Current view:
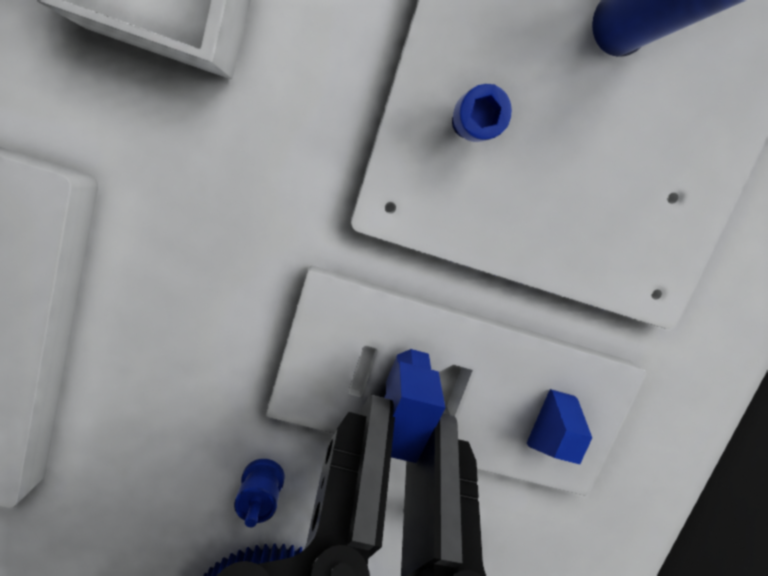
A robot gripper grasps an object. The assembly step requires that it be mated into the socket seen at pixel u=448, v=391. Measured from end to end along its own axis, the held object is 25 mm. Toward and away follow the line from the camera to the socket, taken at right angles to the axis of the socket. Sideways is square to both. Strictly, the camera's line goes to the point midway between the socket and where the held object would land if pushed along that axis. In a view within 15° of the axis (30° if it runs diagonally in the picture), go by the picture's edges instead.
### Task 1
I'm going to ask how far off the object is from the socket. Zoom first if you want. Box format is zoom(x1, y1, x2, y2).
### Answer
zoom(310, 280, 500, 470)
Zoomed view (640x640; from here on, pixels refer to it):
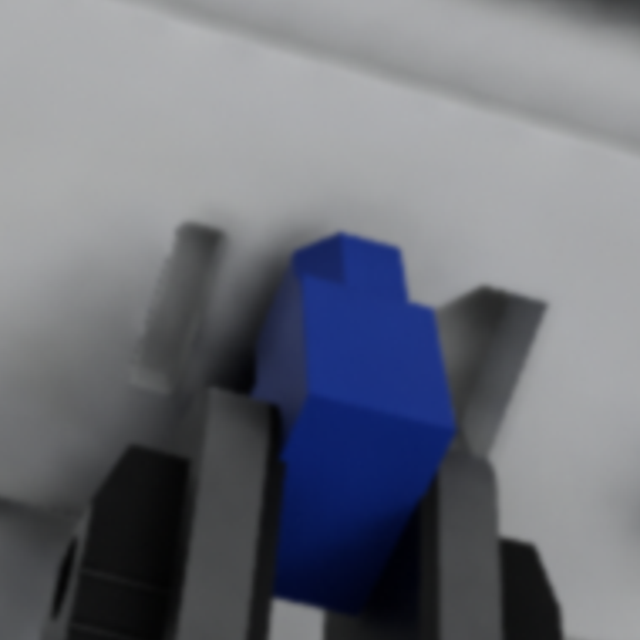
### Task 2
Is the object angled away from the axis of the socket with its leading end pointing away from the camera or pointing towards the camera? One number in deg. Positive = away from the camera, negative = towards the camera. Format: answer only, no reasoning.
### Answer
-11
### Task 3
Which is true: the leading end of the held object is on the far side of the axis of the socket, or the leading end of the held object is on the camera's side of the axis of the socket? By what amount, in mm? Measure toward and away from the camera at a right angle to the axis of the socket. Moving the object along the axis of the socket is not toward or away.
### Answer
12.9 mm to the camera's side
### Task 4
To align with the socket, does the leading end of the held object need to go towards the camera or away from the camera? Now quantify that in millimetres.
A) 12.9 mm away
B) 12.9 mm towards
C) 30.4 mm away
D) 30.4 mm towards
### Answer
A
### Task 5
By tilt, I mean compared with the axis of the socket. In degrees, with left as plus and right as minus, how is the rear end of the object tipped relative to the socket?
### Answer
+8°
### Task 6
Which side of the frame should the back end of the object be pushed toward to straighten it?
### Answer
Right
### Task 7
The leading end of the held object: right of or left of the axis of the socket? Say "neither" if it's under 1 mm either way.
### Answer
Left
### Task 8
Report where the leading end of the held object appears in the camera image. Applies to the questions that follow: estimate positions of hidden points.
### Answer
(321, 310)
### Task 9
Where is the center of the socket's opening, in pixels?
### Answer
(465, 376)
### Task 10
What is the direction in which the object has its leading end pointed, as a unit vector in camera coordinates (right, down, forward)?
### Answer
[-0.01, -0.45, 0.89]
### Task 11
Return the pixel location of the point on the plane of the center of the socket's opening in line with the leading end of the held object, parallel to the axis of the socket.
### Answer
(318, 299)
